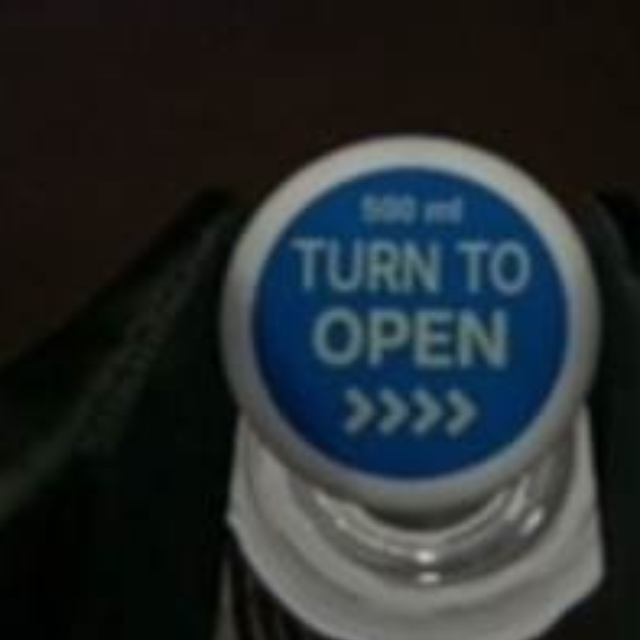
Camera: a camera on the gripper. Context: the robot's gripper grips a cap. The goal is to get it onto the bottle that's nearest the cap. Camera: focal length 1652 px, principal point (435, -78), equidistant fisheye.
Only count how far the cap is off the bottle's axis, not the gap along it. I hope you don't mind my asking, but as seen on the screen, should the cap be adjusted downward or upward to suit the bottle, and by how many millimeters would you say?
Downward, 8.3 mm
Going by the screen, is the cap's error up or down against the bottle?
The error is up on the screen.
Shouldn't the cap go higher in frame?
No
